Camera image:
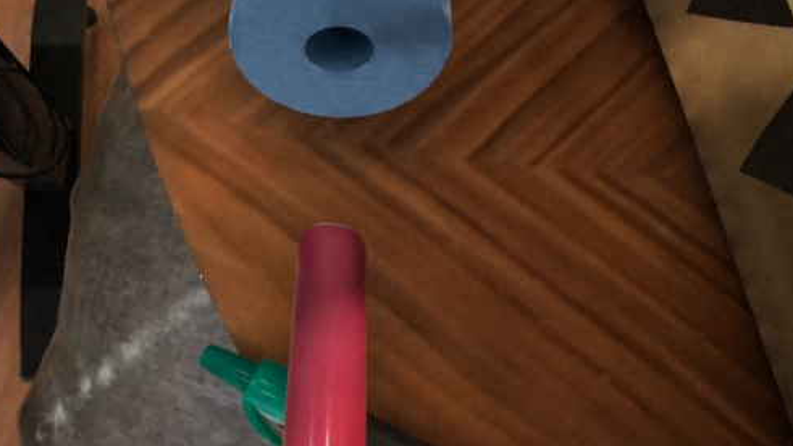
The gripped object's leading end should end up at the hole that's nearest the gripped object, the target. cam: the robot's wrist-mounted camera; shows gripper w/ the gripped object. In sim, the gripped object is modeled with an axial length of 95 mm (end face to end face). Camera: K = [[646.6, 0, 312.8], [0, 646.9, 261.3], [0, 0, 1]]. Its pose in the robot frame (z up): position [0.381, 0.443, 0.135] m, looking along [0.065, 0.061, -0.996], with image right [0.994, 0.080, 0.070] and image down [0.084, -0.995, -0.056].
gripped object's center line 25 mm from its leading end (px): (324, 405)
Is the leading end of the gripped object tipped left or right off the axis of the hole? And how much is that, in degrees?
0°
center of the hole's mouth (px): (339, 49)
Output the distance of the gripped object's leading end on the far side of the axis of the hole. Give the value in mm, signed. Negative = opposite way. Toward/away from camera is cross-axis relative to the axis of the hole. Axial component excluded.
2.3
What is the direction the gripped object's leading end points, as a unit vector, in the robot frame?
[0.00, 0.96, -0.29]
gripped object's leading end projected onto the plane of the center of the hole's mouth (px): (339, 59)
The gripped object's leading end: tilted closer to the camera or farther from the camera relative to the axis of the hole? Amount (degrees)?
closer, 5°
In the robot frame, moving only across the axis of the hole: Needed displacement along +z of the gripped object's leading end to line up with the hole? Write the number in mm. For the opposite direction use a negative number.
2.1
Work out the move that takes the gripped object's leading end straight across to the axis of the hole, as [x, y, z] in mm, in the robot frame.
[-0.4, 0.8, 2.1]
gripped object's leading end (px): (332, 226)
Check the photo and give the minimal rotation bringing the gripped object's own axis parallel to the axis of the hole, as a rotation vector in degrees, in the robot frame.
[-5, 0, 0]
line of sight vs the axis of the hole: 47°
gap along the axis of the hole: 30.5 mm
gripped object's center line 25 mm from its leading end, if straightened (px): (325, 402)
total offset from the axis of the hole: 2.3 mm
